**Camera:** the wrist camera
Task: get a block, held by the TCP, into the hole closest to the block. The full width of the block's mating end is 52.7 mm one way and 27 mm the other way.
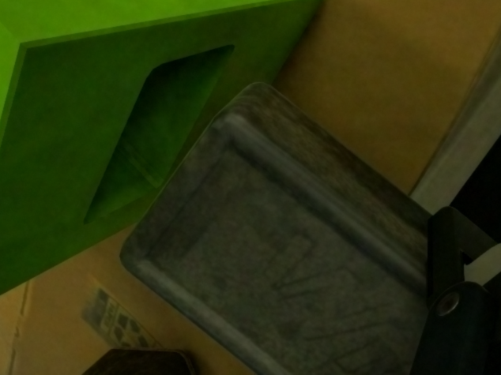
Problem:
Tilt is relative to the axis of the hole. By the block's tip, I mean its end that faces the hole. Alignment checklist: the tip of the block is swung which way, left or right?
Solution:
left

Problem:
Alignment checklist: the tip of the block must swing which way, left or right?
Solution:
right

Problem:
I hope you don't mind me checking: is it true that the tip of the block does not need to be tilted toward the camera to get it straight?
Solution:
Yes

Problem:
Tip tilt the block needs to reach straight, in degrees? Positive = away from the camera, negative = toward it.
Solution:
+15.9°

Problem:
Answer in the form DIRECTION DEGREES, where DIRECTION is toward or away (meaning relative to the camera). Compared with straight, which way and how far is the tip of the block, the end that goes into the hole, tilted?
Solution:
toward 15.9

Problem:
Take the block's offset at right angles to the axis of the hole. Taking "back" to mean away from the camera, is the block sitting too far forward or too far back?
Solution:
too far forward

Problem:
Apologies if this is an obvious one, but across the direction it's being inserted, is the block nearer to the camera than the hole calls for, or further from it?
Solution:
nearer
